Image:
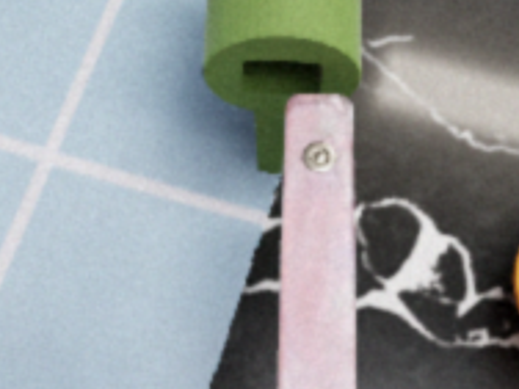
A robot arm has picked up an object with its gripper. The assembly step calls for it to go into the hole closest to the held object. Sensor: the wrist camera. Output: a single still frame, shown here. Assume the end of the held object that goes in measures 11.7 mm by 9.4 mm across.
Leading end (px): [318, 103]
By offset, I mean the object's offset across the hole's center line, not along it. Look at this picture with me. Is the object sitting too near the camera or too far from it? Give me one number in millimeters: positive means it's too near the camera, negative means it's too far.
+3.6 mm
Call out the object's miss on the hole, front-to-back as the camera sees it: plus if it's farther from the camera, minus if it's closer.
-3.6 mm
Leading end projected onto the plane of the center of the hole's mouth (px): [318, 68]
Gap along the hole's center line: 7.0 mm
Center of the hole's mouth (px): [282, 77]
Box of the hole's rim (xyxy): [241, 58, 325, 95]
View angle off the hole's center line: 60°
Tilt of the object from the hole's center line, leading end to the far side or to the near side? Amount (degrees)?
0°
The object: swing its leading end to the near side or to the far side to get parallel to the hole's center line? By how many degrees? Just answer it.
0°
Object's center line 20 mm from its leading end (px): [318, 210]
